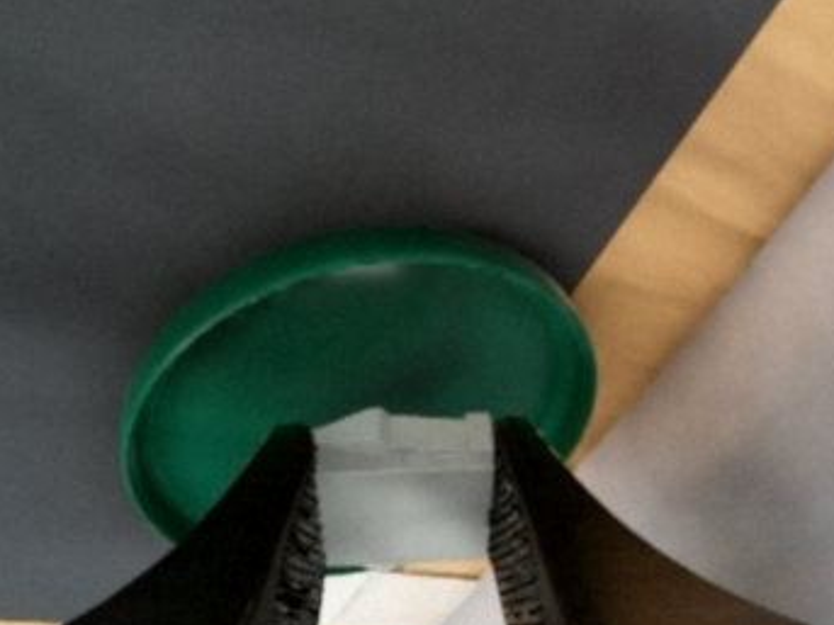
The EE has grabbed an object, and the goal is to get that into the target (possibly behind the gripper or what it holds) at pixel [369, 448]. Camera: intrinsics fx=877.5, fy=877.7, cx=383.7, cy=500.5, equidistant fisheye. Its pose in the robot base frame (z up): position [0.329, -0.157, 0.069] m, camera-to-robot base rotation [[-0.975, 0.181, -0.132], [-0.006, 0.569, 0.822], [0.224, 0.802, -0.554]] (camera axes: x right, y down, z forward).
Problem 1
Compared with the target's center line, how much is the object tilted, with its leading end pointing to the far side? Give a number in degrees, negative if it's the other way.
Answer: 8
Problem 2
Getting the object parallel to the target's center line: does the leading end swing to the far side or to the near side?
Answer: Near side
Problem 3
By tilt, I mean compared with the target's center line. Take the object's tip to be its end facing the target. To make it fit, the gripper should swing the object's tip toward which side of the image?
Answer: Left
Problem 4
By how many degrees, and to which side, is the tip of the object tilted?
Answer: 11° to the right
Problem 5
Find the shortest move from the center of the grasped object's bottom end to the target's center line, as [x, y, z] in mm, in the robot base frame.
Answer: [1.5, 14.0, 0.0]
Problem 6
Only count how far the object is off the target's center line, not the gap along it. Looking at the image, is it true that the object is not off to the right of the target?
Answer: No
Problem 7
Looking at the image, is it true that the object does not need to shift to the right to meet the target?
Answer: Yes
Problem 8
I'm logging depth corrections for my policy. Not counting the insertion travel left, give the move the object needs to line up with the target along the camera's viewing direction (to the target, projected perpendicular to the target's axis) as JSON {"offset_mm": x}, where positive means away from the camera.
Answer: {"offset_mm": 13.5}
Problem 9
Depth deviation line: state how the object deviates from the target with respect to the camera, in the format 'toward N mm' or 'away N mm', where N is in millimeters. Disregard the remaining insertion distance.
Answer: toward 13.5 mm
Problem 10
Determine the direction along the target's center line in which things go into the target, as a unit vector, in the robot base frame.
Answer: [0.00, 0.00, -1.00]
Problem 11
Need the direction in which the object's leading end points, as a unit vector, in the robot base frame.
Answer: [-0.21, 0.09, -0.97]
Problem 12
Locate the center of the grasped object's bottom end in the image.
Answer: (401, 474)
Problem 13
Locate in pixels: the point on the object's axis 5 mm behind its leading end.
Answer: (402, 499)
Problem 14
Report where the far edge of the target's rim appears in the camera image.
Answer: (403, 560)
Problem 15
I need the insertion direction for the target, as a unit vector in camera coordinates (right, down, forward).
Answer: [-0.22, -0.80, 0.55]
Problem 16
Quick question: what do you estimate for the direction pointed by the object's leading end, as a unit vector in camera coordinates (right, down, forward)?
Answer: [-0.01, -0.76, 0.64]
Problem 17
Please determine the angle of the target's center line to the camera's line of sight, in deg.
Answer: 53
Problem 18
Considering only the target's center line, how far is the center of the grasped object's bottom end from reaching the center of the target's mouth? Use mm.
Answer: 16.8 mm
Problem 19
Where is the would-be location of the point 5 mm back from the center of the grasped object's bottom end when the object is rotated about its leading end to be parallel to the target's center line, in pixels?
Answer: (409, 500)
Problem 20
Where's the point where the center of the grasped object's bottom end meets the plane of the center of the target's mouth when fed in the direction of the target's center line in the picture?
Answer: (377, 395)
